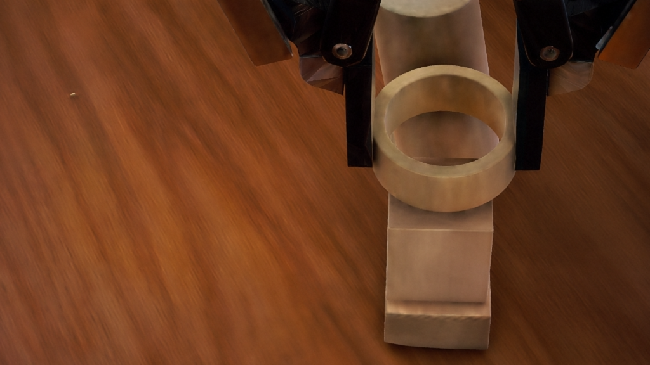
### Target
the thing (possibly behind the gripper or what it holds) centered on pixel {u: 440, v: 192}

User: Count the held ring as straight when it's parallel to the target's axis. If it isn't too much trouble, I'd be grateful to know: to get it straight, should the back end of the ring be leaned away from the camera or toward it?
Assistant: Away
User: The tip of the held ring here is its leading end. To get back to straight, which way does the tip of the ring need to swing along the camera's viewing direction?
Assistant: Toward the camera
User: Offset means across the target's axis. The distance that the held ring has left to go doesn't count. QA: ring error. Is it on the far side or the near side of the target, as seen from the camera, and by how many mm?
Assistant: Far side, 8.8 mm
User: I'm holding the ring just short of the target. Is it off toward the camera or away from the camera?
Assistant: It's off away from the camera.
